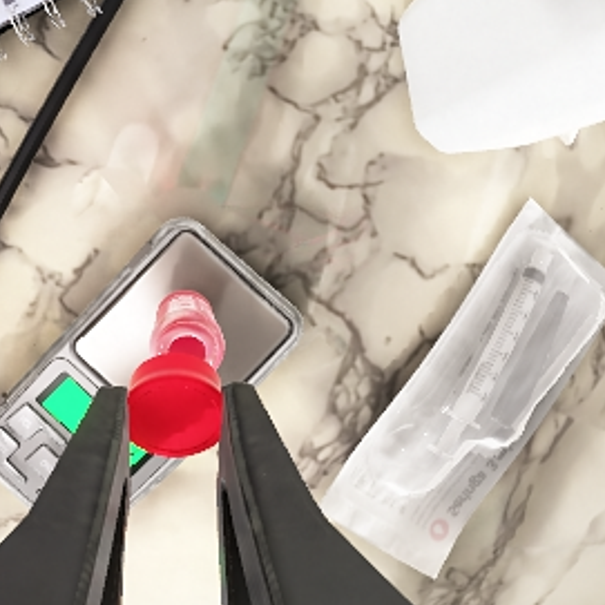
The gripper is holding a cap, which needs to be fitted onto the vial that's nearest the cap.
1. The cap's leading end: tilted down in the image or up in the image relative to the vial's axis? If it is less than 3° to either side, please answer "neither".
up
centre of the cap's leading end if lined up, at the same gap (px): [190, 396]
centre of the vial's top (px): [187, 355]
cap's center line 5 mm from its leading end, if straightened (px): [175, 395]
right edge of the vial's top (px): [221, 354]
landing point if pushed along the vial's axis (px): [175, 349]
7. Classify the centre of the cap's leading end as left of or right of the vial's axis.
left
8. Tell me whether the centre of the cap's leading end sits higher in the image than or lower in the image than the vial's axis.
higher
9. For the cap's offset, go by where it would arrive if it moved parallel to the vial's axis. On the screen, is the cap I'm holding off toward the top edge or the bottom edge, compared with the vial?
top
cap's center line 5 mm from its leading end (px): [175, 405]
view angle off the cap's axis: 38°
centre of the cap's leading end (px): [175, 388]
